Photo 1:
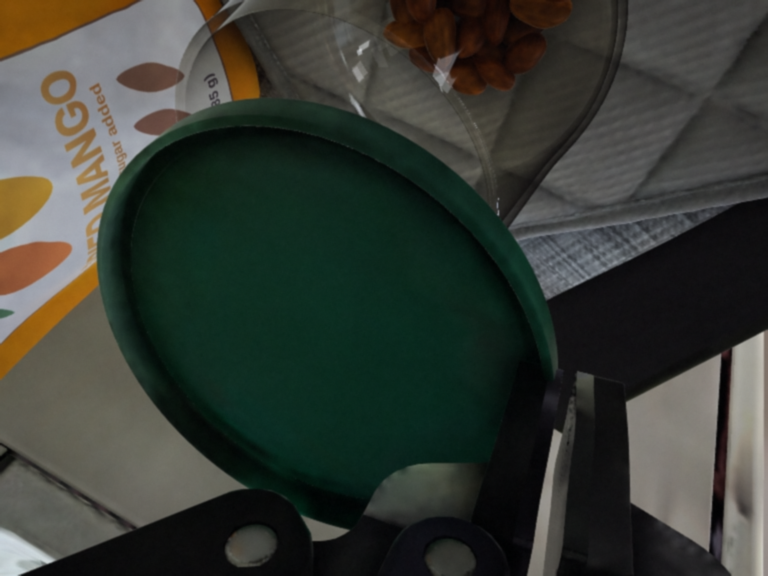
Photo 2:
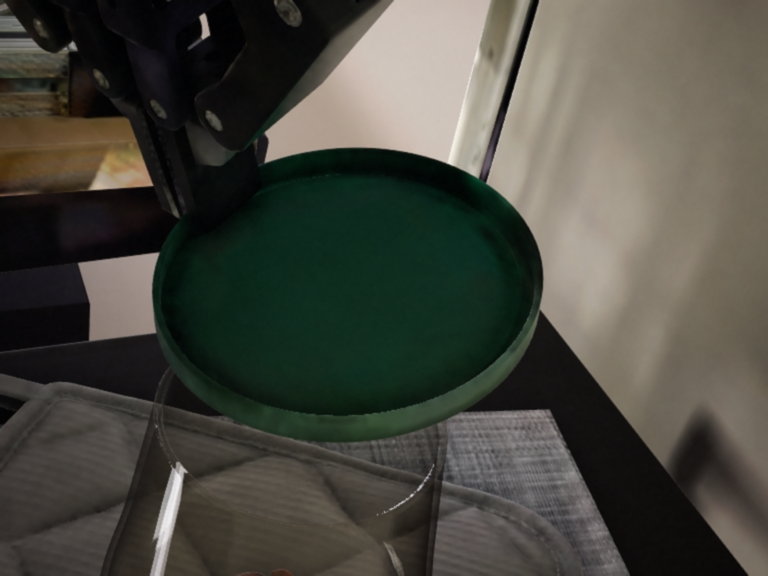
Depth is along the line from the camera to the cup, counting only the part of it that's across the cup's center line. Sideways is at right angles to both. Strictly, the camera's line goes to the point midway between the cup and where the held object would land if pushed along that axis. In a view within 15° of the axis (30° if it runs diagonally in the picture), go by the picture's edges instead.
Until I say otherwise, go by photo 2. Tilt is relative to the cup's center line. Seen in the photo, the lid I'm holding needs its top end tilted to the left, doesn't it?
No
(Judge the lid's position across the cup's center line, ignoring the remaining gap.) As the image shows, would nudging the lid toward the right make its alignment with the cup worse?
Yes
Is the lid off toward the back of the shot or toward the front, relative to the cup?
Toward the back
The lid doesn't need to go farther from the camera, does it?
No, it doesn't.
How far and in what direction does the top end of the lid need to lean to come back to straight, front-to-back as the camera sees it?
8.5° away from the camera
